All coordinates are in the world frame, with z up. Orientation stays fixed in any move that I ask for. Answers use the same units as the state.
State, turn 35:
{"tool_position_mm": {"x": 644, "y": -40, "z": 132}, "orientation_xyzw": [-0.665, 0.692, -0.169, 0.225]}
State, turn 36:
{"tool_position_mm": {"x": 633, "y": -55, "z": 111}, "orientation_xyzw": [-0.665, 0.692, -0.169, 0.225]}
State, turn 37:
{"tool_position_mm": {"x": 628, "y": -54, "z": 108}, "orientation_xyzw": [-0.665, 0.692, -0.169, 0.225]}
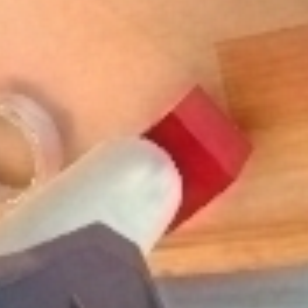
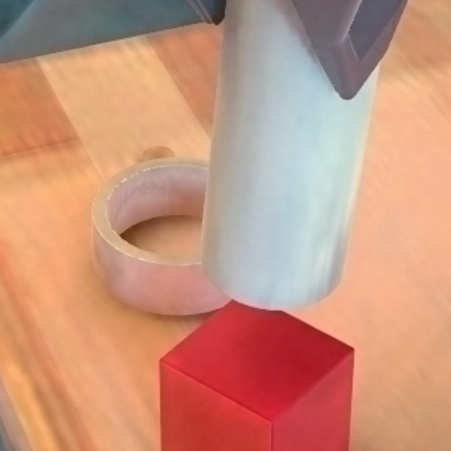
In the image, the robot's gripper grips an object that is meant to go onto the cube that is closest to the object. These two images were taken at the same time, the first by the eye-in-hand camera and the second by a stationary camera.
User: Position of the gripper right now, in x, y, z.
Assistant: {"x": 628, "y": -54, "z": 108}
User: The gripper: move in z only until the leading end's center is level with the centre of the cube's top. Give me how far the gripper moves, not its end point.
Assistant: {"x": 0, "y": 0, "z": -19}
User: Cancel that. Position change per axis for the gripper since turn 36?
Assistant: {"x": -5, "y": 1, "z": -3}
